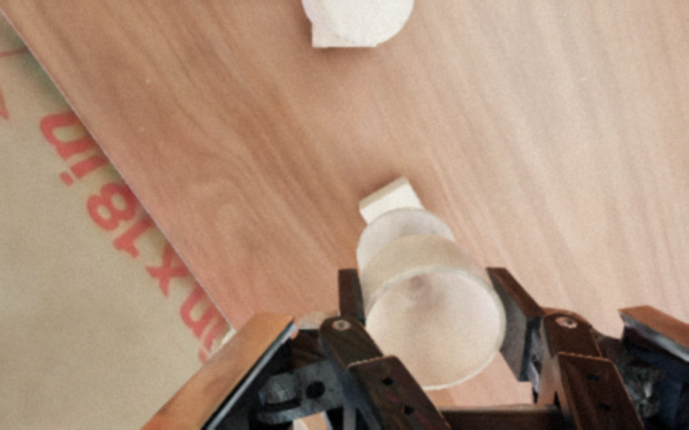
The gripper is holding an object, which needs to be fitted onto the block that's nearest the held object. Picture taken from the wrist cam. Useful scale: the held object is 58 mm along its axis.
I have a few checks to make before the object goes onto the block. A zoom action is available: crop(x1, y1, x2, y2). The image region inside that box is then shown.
crop(280, 70, 540, 330)
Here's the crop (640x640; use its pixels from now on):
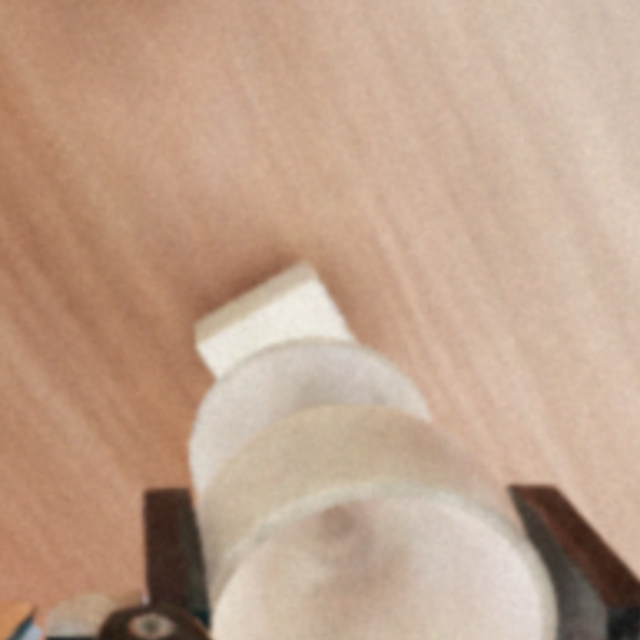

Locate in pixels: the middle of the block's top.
(287, 367)

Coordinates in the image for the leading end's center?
(308, 445)

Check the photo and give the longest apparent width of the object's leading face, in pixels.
240

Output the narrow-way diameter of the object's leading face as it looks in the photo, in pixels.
211

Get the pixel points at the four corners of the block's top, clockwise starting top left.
(193, 347), (314, 277), (381, 387), (262, 452)

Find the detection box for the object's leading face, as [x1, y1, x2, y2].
[189, 334, 428, 547]

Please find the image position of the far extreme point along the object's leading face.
(336, 543)

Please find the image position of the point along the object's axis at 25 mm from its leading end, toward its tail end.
(333, 517)

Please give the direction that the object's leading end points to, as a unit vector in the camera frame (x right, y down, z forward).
[-0.03, -0.37, 0.93]

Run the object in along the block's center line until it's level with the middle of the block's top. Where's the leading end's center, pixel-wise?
(281, 348)

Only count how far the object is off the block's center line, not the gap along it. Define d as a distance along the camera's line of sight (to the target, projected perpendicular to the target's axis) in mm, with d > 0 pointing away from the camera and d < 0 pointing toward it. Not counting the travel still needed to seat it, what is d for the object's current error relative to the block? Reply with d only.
-5

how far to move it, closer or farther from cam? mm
farther, 5 mm
